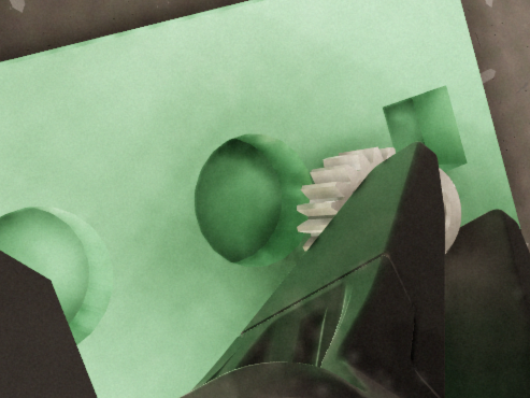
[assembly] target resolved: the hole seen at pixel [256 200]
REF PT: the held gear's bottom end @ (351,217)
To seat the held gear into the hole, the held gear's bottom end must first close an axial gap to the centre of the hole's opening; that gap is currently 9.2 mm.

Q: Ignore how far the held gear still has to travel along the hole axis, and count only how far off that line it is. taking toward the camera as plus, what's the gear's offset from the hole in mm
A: -14.0 mm
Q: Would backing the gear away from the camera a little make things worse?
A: Yes
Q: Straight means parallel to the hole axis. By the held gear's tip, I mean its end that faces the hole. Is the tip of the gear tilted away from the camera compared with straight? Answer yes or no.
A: no
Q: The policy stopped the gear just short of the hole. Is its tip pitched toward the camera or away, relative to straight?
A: Its tip is pitched toward the camera.
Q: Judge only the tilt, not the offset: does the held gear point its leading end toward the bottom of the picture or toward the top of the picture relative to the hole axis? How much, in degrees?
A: down, 3 degrees
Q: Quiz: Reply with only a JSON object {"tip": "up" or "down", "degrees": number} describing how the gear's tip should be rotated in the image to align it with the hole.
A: {"tip": "up", "degrees": 3}
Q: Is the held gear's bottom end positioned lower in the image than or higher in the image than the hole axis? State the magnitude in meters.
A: lower, 0.0028 m
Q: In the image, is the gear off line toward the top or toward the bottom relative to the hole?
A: Toward the bottom
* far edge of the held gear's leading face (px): (402,217)
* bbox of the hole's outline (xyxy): [194, 134, 313, 266]
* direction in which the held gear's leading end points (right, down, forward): [-0.59, 0.09, 0.80]
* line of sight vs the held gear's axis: 36 degrees
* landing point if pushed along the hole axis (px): (324,216)
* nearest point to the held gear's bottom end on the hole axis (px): (281,200)
